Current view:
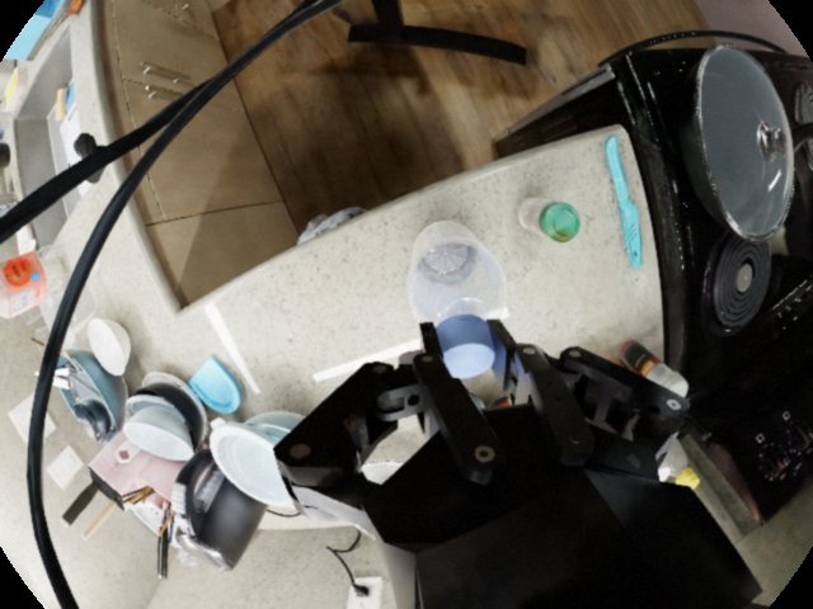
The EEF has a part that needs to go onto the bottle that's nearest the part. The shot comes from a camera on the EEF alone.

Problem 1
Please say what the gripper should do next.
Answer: Swing the part's rear end 24° toward the viewer, pivoting on its leading end. Move the part 5 mm to the right and 7 mm away from the viewer. Then guide it straight on.
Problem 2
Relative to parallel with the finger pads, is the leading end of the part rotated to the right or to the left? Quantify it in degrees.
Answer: right, 1°
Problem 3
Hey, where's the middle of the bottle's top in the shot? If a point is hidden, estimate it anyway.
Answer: [468, 331]
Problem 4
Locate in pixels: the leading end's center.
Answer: [460, 334]
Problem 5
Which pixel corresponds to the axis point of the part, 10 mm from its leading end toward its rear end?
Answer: [463, 349]
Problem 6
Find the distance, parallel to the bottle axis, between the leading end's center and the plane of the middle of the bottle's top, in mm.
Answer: 15 mm
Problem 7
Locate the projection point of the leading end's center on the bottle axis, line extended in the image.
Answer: [472, 343]
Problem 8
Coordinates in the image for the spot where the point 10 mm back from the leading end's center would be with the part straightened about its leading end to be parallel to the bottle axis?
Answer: [462, 342]
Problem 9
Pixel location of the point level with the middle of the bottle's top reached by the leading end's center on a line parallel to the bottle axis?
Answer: [458, 322]
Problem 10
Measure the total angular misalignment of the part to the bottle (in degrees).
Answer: 24°
